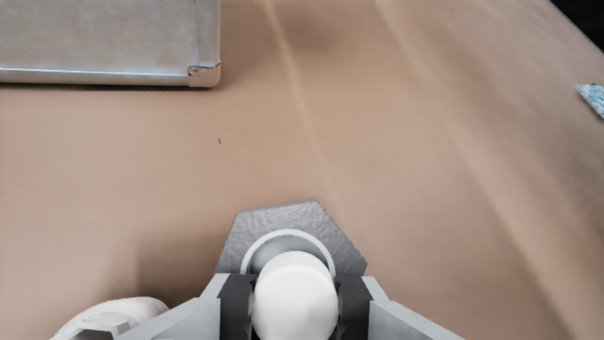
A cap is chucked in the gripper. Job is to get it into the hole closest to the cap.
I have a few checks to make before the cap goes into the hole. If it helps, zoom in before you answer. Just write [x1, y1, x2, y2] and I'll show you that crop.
[200, 170, 370, 340]
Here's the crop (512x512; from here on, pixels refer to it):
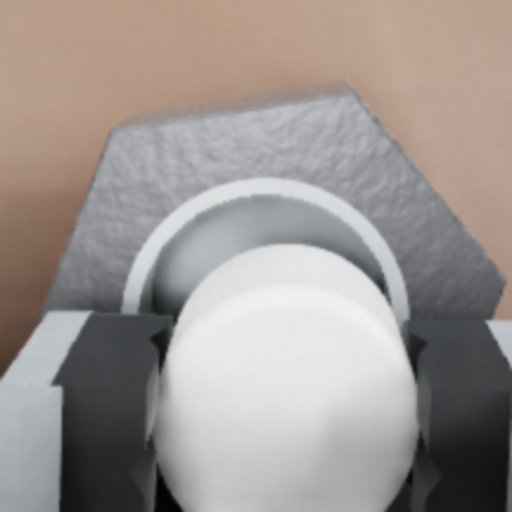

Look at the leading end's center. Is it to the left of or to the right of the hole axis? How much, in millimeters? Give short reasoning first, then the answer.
Leading end at [286, 357], hole at [265, 322]
Gap along the axis ≈ 1.0 mm
Pushed straight in, it lands at [286, 353]
Its miss has a component of 23.1 px right
Scale that way ≈ 7.68 px/mm
Offset = 23.1 / 7.68 = 3.0 mm
Answer: 3.0 mm right

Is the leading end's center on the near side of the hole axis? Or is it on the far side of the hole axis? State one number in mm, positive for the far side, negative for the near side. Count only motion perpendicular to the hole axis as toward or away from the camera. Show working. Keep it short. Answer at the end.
Leading end at [286, 357], hole at [265, 322]
Gap along the axis ≈ 1.0 mm
Pushed straight in, it lands at [286, 353]
Its miss has a component of 29.6 px to the far side
Scale that way ≈ 7.71 px/mm
Offset = 29.6 / 7.71 = 3.8 mm
Answer: 3.8

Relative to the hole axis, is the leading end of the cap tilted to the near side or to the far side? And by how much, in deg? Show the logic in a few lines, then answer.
Leading end at [286, 357]
10 mm back along its center line: [286, 403]
If it were straight, that would be at [285, 402]
The difference has a component of 0.9 px to the far side
At about 8.79 px/mm, that's 0.9 / 8.79 = 0.1 mm
Its tail end leans asin(0.1 / 10) = 1° that way, so its leading end points to the near side
Answer: 1° to the near side
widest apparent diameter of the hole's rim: 257 px
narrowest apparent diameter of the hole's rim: 252 px
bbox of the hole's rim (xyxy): [137, 194, 392, 450]
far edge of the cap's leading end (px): [279, 471]
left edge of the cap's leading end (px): [171, 352]
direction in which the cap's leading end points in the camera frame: [-0.03, -0.01, 1.00]
